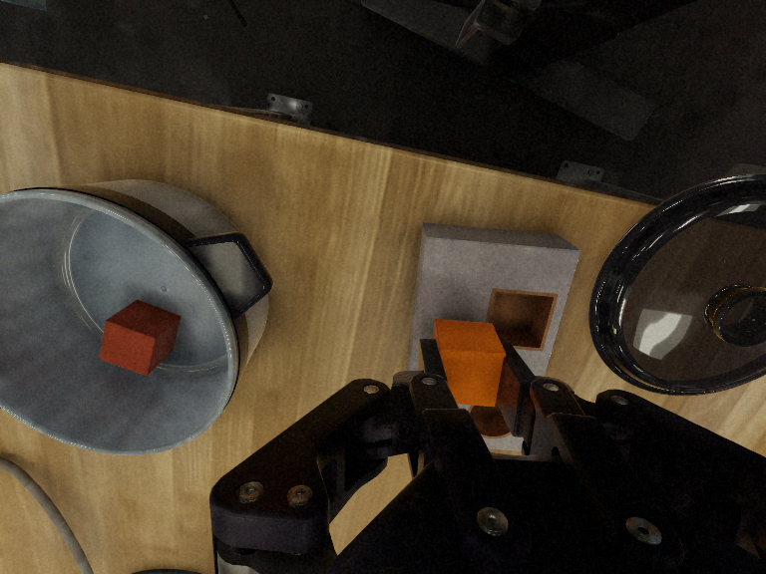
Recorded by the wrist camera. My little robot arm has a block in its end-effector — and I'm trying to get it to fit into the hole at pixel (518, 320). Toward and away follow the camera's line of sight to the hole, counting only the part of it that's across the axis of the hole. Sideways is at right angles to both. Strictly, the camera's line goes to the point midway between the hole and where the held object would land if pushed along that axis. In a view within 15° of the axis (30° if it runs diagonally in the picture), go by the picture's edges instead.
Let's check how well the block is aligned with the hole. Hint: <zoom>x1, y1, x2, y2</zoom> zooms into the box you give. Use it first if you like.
<zoom>270, 120, 590, 440</zoom>
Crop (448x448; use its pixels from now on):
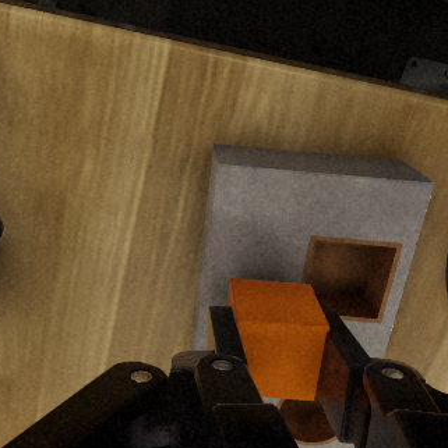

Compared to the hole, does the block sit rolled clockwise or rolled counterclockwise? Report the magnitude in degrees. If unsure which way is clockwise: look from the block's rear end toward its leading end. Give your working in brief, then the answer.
Across its leading end, its midline runs from (225, 312) to (304, 318)
Matched to the hole, that would run from (226, 311) to (304, 318)
So it's rolled about 1° counterclockwise
=> 1 degree counterclockwise

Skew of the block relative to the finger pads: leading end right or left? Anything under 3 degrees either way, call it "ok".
ok

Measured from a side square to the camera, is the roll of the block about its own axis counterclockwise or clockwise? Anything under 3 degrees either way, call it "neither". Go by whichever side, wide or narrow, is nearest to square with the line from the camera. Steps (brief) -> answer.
Across its leading end, its midline runs from (225, 312) to (304, 318)
Square to the camera, that would run from (226, 324) to (303, 306)
So it's rolled about 20° clockwise
=> Clockwise

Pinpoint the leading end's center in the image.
(265, 315)

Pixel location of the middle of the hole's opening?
(346, 280)

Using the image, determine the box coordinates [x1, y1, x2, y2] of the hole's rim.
[299, 240, 397, 319]

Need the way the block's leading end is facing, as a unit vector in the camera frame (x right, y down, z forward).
[0.05, -0.38, 0.92]

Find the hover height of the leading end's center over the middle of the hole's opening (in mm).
9.7

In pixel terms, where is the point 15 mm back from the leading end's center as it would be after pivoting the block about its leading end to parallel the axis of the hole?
(271, 341)

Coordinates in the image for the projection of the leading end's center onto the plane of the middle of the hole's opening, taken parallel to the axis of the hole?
(261, 300)

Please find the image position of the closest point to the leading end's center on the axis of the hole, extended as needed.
(355, 294)

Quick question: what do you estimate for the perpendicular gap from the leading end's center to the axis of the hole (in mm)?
29.5
